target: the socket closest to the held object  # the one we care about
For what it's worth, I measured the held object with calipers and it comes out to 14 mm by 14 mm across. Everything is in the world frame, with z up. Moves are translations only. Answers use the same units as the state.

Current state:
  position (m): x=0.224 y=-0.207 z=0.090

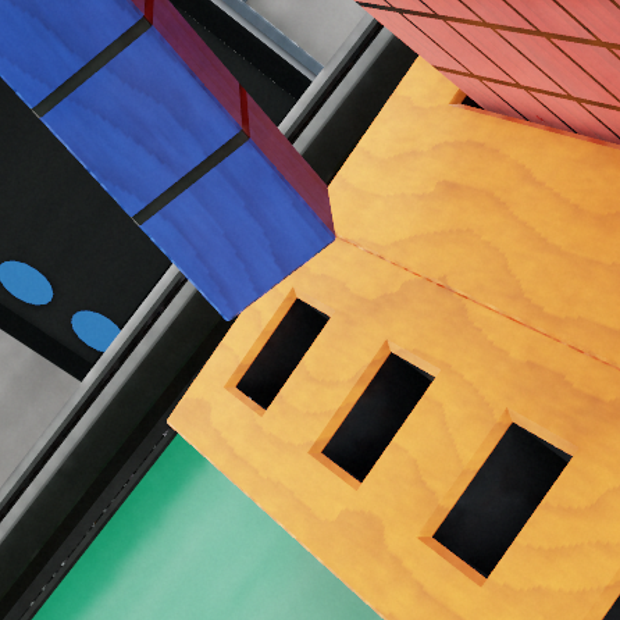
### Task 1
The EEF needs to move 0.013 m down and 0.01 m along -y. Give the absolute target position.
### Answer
x=0.224 y=-0.217 z=0.077
